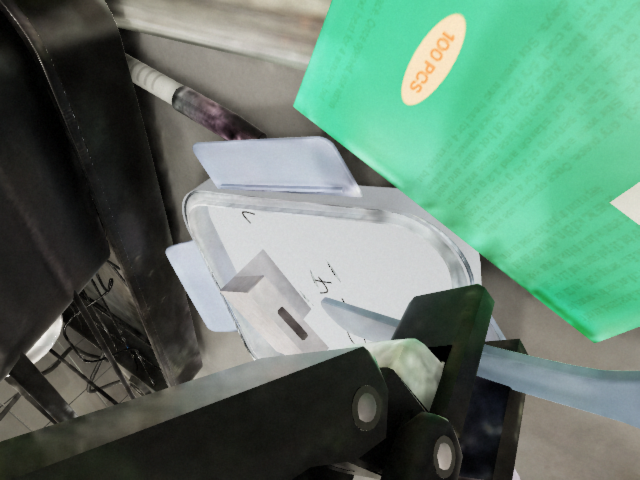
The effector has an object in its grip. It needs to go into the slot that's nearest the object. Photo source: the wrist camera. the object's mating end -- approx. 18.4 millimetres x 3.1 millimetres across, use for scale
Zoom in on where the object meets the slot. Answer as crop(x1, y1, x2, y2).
crop(270, 210, 420, 360)
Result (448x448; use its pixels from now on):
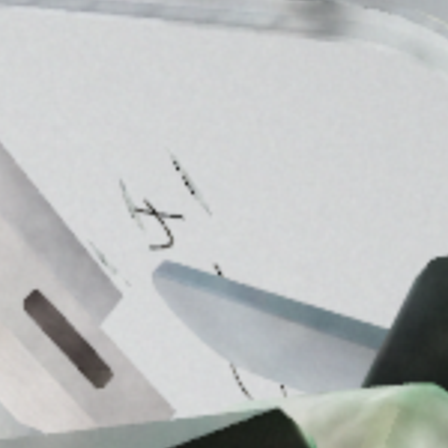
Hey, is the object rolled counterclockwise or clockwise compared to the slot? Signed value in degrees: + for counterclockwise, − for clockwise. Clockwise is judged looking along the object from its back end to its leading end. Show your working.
Across its leading end, its midline runs from (172, 313) to (184, 299)
Matched to the slot, that would run from (172, 313) to (185, 299)
So it's rolled about 1° counterclockwise
Answer: +1
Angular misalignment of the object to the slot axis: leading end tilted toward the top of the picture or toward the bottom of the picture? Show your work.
Leading end at (178, 306)
30 mm back along its center line: (308, 344)
If it were straight, that would be at (310, 323)
The difference has a component of 20.8 px toward the bottom of the picture
At about 9.21 px/mm, that's 20.8 / 9.21 = 2.3 mm
Its back end leans asin(2.3 / 30) = 4° that way, so its leading end points toward the top of the picture
Answer: Up
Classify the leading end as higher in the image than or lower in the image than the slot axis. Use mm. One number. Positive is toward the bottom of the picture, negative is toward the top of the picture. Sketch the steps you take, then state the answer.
Leading end at (178, 306), slot at (68, 339)
Gap along the axis ≈ 31.6 mm
Pushed straight in, it lands at (78, 293)
Its miss has a component of 47.1 px toward the top of the picture
Scale that way ≈ 6.63 px/mm
Offset = 47.1 / 6.63 = 7.1 mm
Answer: -7.1
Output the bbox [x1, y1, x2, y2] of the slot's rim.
[18, 285, 116, 392]
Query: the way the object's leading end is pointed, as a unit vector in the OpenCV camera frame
[-0.45, 0.02, 0.89]
